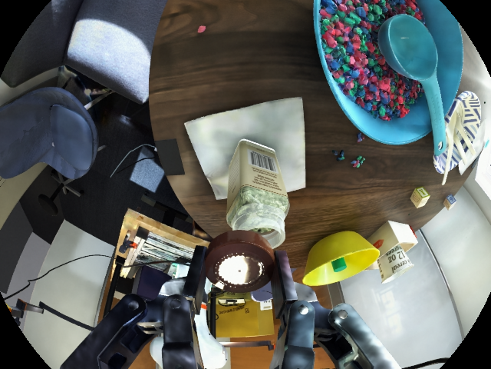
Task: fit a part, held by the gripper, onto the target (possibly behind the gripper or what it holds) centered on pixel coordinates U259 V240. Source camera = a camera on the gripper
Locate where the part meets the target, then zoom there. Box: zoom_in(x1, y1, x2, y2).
zoom_in(150, 160, 300, 310)
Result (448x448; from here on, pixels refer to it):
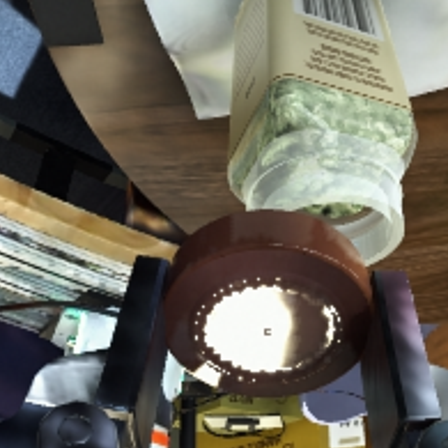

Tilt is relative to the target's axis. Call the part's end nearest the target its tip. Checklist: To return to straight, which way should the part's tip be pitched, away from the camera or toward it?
The tip should be pitched 24° toward the camera.

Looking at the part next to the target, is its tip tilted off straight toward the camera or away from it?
Its tip is tilted off away from the camera.

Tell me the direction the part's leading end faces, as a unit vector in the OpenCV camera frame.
[-0.04, -0.30, 0.95]

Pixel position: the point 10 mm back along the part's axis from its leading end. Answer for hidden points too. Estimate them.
[268, 324]

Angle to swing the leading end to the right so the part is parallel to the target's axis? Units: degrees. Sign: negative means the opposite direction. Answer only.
+1

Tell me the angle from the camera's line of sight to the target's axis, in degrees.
59

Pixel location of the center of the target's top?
[328, 239]

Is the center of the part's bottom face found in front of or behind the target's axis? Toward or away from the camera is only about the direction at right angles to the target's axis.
In front

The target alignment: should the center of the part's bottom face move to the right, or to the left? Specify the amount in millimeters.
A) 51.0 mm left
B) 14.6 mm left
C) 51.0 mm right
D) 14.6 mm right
D

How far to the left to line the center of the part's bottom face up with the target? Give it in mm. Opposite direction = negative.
-14.6

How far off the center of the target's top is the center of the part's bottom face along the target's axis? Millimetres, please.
15.7 mm

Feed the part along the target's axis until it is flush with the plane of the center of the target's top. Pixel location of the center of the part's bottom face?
[266, 234]

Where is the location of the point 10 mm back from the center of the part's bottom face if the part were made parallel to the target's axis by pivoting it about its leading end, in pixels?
[268, 335]

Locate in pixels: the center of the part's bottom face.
[267, 294]

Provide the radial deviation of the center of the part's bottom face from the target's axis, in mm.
15.2
